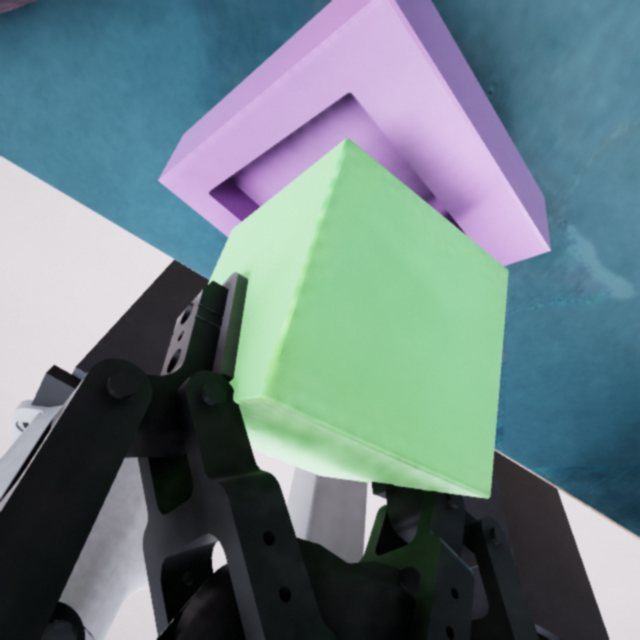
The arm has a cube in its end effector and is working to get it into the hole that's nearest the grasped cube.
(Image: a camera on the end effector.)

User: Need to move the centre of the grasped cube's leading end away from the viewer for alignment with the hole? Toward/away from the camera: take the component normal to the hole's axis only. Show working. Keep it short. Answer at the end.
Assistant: Leading end at (360, 247), hole at (335, 213)
Gap along the axis ≈ 21.6 mm
Pushed straight in, it lands at (367, 204)
Its miss has a component of 16.0 px toward the viewer
Scale that way ≈ 2.01 px/mm
Offset = 16.0 / 2.01 = 8.0 mm
Final answer: Yes
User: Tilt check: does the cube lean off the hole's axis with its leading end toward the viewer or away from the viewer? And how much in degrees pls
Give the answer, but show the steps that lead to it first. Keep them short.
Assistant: Leading end at (360, 247)
50 mm back along its center line: (319, 383)
If it were straight, that would be at (337, 377)
The difference has a component of 11.9 px away from the viewer
At about 1.53 px/mm, that's 11.9 / 1.53 = 7.8 mm
Its back end leans asin(7.8 / 50) = 9° that way, so its leading end points toward the viewer
Final answer: 9° toward
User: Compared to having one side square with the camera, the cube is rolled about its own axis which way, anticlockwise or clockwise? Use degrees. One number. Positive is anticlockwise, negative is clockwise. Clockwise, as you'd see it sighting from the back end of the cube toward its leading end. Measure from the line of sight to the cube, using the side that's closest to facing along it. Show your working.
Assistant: Across its leading end, its midline runs from (279, 189) to (427, 295)
Square to the camera, that would run from (265, 219) to (456, 275)
So it's rolled about 32° clockwise
Final answer: -32
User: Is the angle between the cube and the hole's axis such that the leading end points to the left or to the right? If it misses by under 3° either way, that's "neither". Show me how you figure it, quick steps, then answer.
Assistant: Leading end at (360, 247)
50 mm back along its center line: (319, 383)
If it were straight, that would be at (337, 377)
The difference has a component of 15.1 px to the left
At about 3.44 px/mm, that's 15.1 / 3.44 = 4.4 mm
Its back end leans asin(4.4 / 50) = 5° that way, so its leading end points to the right
Final answer: Right
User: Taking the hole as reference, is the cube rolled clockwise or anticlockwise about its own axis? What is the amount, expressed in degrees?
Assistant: 10° anticlockwise
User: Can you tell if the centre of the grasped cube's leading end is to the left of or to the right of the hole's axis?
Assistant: Right
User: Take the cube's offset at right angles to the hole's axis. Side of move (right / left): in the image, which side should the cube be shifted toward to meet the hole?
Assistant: Left
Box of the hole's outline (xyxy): [207, 88, 466, 291]
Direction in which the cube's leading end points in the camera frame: [0.28, -0.87, 0.41]
